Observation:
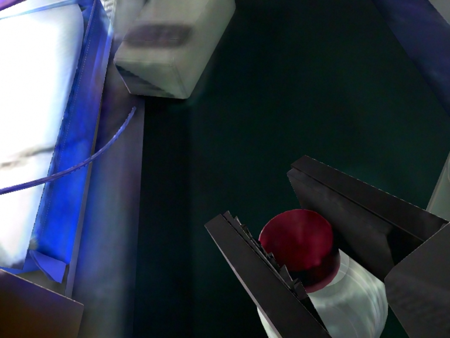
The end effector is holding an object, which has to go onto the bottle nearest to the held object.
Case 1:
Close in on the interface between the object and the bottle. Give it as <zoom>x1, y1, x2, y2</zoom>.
<zoom>250, 158, 430, 338</zoom>
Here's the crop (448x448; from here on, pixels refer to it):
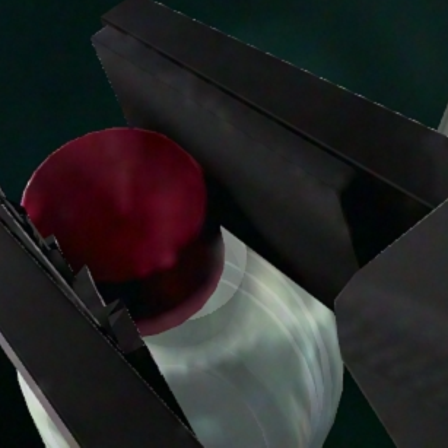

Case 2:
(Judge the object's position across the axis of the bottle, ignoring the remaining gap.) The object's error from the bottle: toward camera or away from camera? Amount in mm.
Toward camera, 5.4 mm.

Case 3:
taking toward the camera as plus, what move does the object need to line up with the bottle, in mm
-5.4 mm

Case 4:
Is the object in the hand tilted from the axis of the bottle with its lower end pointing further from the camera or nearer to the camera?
Nearer

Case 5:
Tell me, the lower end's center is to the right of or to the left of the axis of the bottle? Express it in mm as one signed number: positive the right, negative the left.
-5.4

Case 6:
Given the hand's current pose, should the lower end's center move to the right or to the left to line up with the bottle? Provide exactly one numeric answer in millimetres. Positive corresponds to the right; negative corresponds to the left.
+5.4

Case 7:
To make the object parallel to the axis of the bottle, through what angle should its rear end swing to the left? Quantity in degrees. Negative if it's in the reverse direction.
-8

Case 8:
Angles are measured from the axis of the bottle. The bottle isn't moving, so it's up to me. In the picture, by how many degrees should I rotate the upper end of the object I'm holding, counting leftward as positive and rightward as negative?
-8°

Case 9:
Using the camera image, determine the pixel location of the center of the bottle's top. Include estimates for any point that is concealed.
[169, 248]

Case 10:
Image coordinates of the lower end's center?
[132, 257]

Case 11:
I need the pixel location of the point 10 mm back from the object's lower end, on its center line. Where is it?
[117, 216]

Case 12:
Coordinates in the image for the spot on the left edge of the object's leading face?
[43, 266]

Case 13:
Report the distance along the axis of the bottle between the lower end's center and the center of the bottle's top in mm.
9.8 mm

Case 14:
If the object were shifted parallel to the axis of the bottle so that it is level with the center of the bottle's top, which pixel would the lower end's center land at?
[135, 283]

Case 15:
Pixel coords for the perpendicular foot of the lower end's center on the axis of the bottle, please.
[168, 220]
